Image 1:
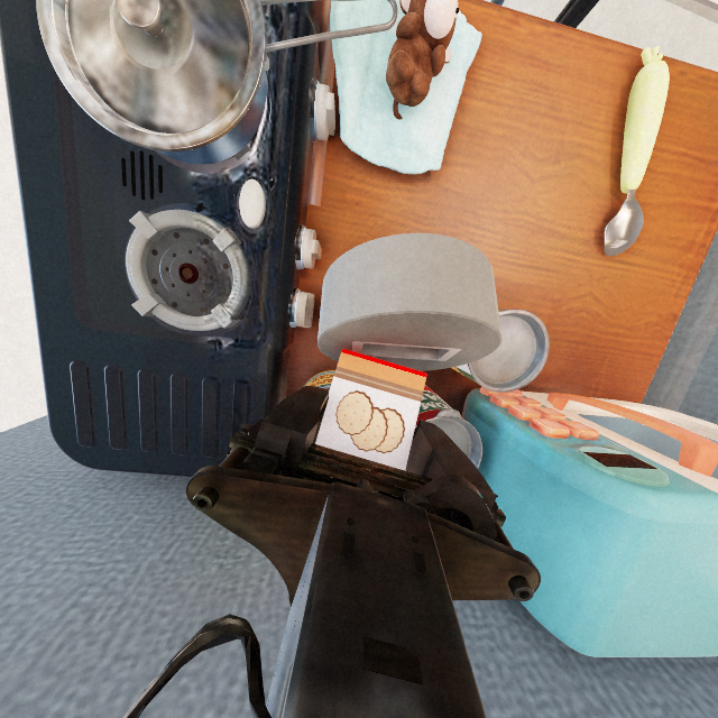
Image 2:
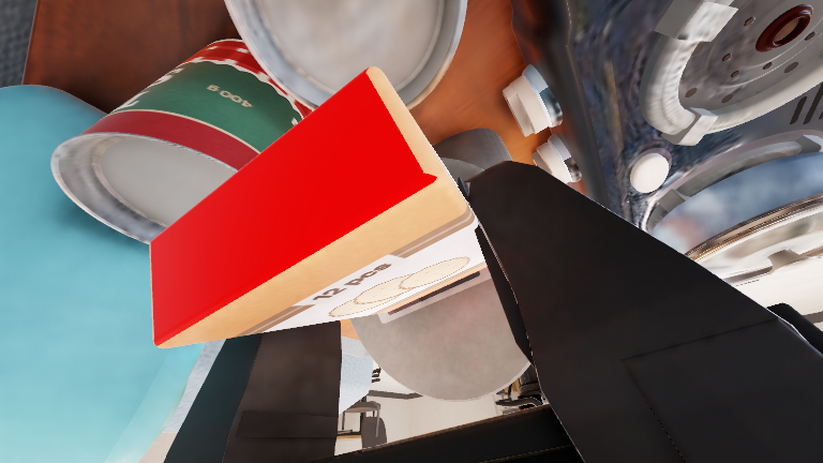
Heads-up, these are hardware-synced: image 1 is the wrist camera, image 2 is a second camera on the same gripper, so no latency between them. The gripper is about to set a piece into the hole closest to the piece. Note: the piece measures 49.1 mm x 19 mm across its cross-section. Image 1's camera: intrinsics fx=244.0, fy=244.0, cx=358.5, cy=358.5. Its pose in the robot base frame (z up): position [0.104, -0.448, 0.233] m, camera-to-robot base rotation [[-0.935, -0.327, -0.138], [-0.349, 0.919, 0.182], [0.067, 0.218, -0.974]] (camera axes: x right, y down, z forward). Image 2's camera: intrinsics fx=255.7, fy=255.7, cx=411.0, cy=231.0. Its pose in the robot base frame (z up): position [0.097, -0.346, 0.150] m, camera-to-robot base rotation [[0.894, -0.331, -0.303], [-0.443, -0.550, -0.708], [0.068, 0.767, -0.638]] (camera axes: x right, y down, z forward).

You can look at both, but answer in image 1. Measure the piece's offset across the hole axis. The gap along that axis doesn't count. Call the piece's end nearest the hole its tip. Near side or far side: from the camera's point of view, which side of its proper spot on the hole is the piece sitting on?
Near side
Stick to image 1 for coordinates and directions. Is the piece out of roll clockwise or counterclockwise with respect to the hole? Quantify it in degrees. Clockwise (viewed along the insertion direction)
Counterclockwise, 1 degree
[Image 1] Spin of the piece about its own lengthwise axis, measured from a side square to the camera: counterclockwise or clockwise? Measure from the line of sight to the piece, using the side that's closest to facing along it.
Clockwise
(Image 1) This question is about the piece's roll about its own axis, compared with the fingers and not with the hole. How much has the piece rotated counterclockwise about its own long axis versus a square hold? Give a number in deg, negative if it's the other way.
2
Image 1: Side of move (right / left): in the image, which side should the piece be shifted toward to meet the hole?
Right
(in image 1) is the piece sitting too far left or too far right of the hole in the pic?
too far left
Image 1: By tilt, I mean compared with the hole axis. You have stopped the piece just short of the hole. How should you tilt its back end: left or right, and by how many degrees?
Right, 14°
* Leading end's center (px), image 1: (383, 363)
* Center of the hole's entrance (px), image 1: (403, 352)
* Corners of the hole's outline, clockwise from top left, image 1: (363, 343), (452, 349), (437, 359), (359, 354)
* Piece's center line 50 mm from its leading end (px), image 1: (359, 452)
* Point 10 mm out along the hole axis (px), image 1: (403, 368)
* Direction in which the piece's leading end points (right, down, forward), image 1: [0.28, -0.94, 0.21]
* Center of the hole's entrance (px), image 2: (419, 276)
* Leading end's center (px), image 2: (431, 264)
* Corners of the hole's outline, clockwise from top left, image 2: (372, 276), (457, 228), (480, 275), (387, 316)
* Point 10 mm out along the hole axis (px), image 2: (406, 279)
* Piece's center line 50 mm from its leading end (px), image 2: (350, 243)
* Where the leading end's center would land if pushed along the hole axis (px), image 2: (440, 263)
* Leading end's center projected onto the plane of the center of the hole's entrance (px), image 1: (383, 351)
